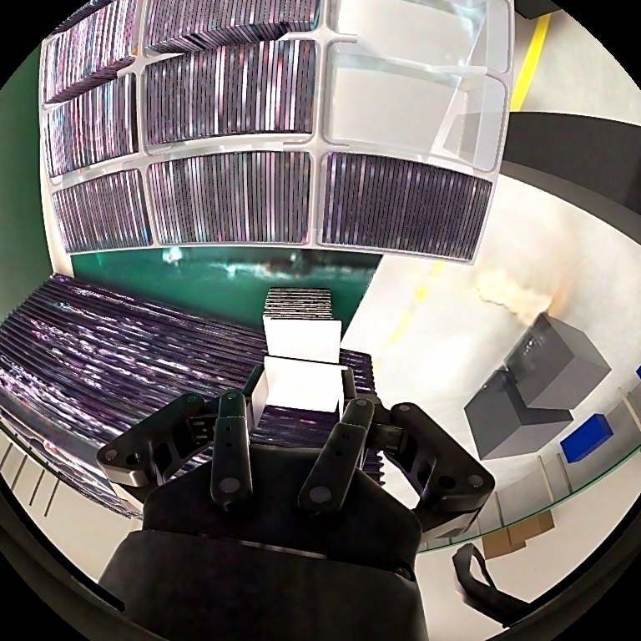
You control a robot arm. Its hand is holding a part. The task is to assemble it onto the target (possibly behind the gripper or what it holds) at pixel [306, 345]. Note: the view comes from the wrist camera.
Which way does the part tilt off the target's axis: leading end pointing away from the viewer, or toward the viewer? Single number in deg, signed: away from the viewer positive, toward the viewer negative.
2
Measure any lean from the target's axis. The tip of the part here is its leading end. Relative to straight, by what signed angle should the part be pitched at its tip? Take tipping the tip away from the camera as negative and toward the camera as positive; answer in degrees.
+2°
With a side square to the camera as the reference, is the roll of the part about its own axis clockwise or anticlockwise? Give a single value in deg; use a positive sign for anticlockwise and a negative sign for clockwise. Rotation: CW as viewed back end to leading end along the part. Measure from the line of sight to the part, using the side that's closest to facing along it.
-2
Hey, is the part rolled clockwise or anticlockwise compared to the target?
Clockwise
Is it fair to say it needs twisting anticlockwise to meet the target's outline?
Yes
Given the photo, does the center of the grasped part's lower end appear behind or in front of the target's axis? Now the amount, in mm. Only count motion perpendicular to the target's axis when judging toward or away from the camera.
Behind, 1.0 mm
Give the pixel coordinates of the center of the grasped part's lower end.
(303,384)
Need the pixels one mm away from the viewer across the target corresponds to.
1.0
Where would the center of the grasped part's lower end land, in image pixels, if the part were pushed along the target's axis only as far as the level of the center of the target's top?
(306,346)
